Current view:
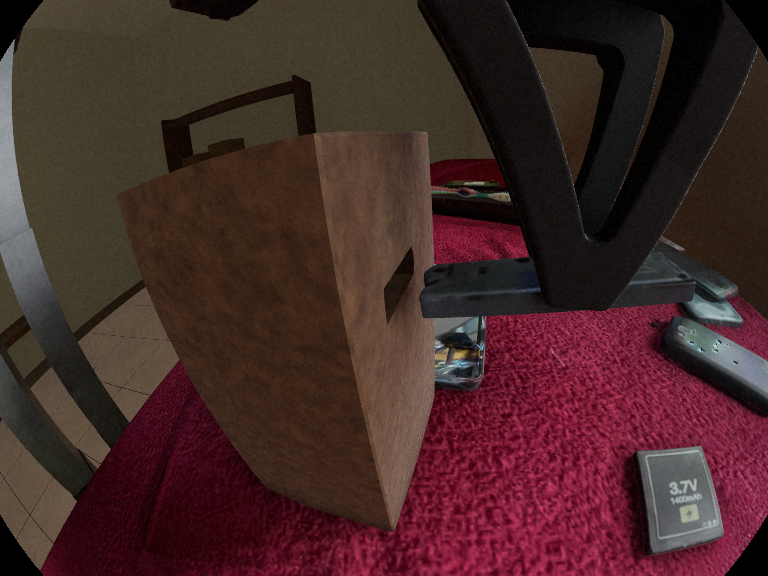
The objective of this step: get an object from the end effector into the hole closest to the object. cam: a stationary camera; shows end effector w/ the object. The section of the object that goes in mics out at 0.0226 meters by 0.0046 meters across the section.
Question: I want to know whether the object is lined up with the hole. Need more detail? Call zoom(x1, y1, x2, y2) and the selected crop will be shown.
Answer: zoom(330, 90, 720, 480)
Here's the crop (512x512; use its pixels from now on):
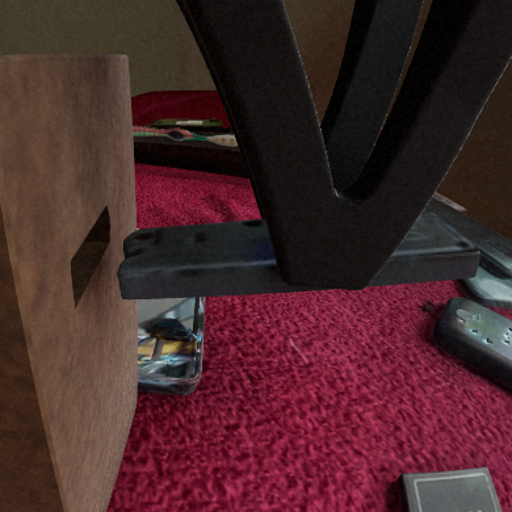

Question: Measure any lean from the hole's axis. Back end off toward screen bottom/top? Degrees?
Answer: Toward screen top, 7°

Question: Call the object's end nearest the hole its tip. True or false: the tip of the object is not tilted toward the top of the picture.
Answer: True

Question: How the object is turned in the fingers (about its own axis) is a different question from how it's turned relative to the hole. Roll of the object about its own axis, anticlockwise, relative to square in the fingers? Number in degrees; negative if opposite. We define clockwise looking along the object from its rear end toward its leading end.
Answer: 0

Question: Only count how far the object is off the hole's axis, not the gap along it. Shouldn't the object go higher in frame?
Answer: Yes

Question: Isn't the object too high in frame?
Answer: No

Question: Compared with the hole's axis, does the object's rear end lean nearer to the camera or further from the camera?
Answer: nearer

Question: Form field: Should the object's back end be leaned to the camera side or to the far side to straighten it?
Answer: The back end should be leaned 3° to the far side.

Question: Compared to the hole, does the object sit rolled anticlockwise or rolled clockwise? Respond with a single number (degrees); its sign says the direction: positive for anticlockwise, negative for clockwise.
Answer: -2

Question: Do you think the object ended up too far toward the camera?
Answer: No

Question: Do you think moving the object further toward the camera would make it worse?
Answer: No

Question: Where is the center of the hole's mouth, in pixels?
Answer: (94, 249)

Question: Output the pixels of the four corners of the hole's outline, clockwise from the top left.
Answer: (108, 201), (110, 239), (74, 309), (69, 261)

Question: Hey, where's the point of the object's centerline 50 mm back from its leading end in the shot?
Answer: (382, 242)

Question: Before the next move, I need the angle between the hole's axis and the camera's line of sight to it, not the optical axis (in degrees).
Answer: 75°

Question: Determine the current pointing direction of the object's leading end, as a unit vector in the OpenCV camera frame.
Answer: [-0.93, 0.07, 0.36]

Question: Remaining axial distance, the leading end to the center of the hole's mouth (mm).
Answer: 4.9 mm

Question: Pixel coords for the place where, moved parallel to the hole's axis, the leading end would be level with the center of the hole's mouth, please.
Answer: (95, 259)

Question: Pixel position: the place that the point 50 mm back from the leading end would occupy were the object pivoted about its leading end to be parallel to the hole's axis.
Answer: (377, 277)
